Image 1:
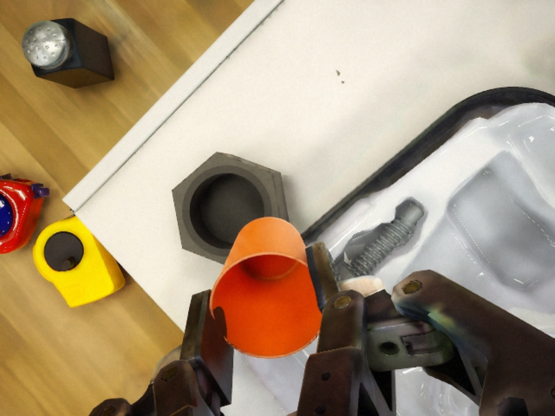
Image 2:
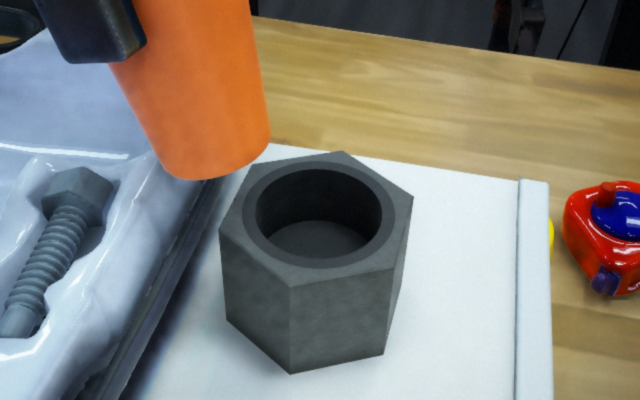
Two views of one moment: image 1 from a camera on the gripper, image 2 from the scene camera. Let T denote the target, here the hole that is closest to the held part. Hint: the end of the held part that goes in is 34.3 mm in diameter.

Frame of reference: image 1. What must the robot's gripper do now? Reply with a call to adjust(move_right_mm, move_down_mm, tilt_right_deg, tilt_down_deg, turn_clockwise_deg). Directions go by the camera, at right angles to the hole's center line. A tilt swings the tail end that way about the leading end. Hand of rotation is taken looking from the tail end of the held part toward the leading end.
adjust(-23.2, -14.2, -6, -14, 0)
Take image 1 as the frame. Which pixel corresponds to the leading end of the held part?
(268, 248)
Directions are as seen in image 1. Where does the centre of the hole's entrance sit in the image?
(226, 211)
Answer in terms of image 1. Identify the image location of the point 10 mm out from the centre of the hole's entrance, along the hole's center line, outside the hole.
(222, 212)
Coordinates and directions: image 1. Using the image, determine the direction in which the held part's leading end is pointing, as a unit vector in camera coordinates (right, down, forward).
[-0.01, -0.32, 0.95]
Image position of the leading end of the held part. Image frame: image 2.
(217, 149)
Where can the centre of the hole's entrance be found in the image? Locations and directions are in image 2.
(318, 211)
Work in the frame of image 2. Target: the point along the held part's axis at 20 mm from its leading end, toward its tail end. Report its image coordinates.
(194, 82)
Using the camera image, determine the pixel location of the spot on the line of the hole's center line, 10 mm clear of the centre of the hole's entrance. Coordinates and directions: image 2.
(319, 185)
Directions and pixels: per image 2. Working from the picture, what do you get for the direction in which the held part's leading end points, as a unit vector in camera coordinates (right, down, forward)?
[0.21, 0.80, 0.56]
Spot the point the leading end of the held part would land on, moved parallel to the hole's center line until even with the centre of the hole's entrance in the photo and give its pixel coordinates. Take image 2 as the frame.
(222, 213)
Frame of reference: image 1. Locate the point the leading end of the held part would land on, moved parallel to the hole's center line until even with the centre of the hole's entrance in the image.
(274, 241)
